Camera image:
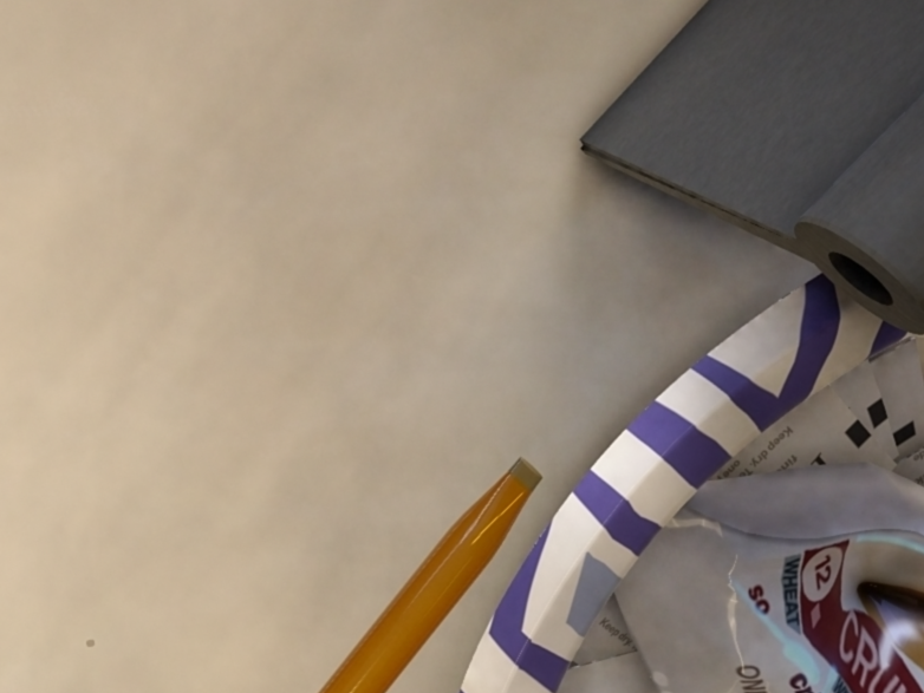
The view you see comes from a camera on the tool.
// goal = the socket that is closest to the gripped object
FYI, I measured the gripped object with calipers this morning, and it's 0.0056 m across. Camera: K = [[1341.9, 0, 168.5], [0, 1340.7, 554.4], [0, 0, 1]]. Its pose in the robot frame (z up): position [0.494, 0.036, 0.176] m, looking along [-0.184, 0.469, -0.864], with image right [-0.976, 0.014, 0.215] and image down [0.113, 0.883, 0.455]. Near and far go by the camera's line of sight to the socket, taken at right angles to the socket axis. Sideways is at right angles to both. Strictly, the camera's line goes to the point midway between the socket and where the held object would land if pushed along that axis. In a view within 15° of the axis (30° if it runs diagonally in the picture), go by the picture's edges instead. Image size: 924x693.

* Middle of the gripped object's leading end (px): (531, 467)
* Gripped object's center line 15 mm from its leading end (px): (442, 578)
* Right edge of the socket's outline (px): (891, 304)
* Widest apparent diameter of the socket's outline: 82 px
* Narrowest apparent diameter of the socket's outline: 21 px
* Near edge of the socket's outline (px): (869, 271)
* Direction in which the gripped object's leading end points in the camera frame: [0.62, -0.78, 0.00]
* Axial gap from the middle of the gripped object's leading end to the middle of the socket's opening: 3.46 cm
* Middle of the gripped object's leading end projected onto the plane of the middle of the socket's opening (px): (779, 214)
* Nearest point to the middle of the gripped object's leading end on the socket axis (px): (602, 532)
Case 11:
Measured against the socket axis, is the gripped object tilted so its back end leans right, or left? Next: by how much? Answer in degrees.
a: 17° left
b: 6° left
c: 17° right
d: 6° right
d
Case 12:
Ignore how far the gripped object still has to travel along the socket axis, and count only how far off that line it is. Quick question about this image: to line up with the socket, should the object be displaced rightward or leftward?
It should be displaced rightward.
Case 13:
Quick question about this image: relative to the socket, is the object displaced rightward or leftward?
It's displaced leftward.
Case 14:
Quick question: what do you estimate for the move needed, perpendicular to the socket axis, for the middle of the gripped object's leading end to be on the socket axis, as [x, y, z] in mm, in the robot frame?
[-5.3, 5.0, 6.9]
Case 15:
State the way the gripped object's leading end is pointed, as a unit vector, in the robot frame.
[-0.70, -0.68, -0.22]
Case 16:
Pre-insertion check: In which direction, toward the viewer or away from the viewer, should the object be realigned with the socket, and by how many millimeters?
Toward the viewer, 0.9 mm
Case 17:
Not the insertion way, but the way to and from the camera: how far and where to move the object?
0.9 mm closer to the camera
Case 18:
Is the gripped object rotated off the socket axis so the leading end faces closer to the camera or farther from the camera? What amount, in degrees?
11° farther
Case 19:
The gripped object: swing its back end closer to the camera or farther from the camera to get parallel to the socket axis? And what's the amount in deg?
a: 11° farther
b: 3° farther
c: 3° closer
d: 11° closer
a
